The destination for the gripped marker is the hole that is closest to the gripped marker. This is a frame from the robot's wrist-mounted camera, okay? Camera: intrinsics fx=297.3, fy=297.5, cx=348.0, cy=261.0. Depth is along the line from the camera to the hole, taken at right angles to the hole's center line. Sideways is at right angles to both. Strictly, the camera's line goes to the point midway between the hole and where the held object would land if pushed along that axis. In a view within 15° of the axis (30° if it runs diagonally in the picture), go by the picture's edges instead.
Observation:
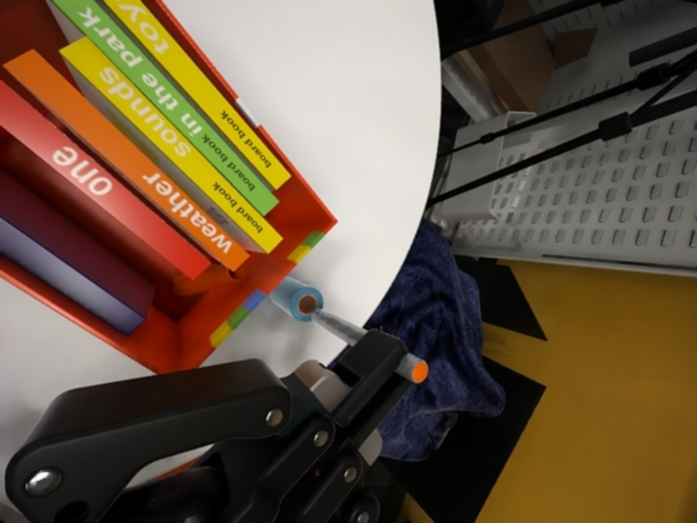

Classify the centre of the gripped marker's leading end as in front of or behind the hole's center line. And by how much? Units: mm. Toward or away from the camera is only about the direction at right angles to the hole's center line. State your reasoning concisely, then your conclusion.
Leading end at [311, 311], hole at [307, 304]
Gap along the axis ≈ 5.6 mm
Pushed straight in, it lands at [308, 309]
Its miss has a component of 3.3 px away from the viewer
Scale that way ≈ 1.33 px/mm
Offset = 3.3 / 1.33 = 2.5 mm
So: 2.5 mm behind
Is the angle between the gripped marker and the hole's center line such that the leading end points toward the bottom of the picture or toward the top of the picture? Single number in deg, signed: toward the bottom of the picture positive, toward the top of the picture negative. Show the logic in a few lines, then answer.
Leading end at [311, 311]
50 mm back along its center line: [350, 333]
If it were straight, that would be at [350, 335]
The difference has a component of 1.8 px toward the top of the picture
At about 1.99 px/mm, that's 1.8 / 1.99 = 0.9 mm
Its tail end leans asin(0.9 / 50) = 1° that way, so its leading end points toward the bottom of the picture
So: 1
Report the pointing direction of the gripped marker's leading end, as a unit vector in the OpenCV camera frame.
[-0.51, -0.08, 0.86]
